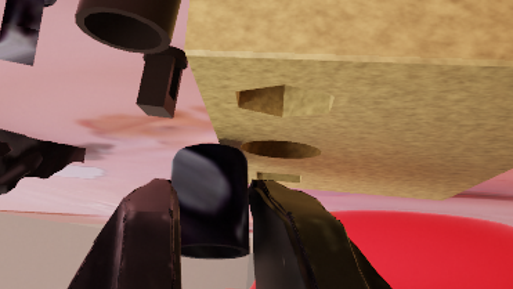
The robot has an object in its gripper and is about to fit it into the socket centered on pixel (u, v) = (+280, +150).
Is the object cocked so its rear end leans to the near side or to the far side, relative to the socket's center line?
near side
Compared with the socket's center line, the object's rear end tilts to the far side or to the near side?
near side
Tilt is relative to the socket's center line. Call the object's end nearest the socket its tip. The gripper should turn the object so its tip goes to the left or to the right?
So the tip goes to the right.
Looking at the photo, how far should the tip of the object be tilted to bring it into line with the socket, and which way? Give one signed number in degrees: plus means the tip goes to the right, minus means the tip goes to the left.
5°
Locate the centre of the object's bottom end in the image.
(209, 149)
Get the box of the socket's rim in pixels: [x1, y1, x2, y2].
[240, 140, 321, 158]
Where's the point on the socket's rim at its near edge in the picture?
(283, 140)
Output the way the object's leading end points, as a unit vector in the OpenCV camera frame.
[0.04, -0.92, 0.38]
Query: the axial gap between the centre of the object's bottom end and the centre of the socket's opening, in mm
1.3 mm
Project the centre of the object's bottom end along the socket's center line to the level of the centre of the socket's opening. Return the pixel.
(210, 142)
